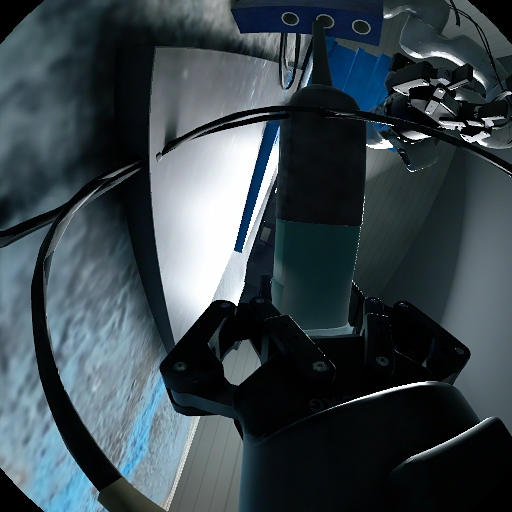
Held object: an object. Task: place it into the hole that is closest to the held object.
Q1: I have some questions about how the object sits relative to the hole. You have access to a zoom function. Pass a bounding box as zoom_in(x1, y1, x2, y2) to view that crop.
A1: zoom_in(270, 0, 370, 100)
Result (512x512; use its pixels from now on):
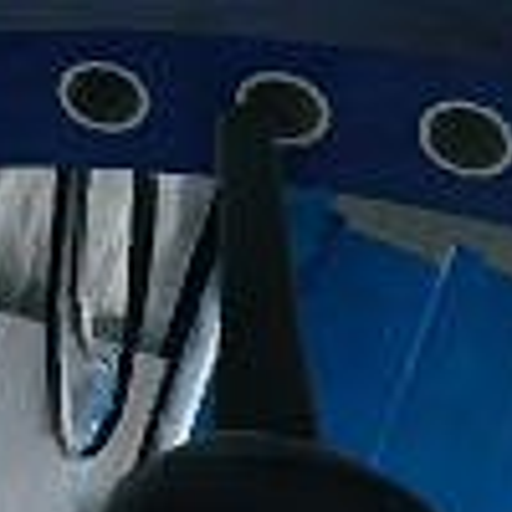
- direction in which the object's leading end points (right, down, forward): [0.03, -0.96, -0.27]
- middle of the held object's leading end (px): (244, 118)
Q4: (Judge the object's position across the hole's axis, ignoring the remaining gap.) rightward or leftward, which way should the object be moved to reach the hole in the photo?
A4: rightward
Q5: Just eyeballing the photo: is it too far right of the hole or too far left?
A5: It's too far left.
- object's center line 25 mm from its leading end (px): (255, 241)
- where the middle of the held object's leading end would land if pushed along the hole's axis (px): (251, 102)
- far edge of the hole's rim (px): (270, 135)
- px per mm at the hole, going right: 7.2
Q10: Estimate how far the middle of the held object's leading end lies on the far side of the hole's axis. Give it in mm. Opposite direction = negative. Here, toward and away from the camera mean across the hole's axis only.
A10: 1
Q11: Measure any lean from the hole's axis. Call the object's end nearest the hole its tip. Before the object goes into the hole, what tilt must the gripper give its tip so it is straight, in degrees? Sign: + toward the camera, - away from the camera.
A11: -14°
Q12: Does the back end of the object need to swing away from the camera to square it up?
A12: No
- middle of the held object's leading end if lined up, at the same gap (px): (275, 125)
